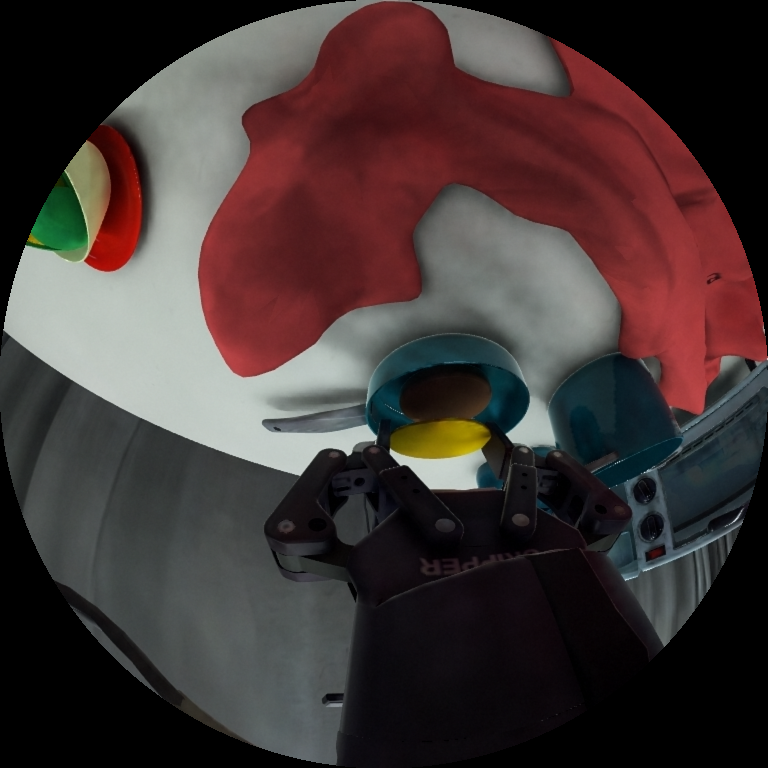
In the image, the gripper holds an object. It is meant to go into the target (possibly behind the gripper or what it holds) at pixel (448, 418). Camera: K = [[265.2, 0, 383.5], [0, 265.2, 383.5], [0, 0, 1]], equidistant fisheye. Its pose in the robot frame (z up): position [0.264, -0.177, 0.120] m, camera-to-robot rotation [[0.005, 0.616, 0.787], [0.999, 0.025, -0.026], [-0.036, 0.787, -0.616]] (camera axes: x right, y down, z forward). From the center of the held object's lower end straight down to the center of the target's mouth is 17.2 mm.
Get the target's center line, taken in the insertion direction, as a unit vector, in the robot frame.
[0.00, 0.00, -1.00]
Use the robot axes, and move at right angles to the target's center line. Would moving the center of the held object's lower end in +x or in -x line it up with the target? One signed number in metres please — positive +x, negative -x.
0.003
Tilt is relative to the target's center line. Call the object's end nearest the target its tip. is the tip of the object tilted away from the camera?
no
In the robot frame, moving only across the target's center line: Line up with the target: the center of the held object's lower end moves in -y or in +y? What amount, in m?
+y, 0.008 m
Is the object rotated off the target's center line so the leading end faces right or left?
Right
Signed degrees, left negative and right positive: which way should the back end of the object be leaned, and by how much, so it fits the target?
+2°
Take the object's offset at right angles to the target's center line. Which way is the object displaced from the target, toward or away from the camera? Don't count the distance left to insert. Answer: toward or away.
toward
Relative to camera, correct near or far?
Far
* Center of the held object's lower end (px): x=438, y=439
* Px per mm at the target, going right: 1.5
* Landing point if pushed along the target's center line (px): x=437, y=416
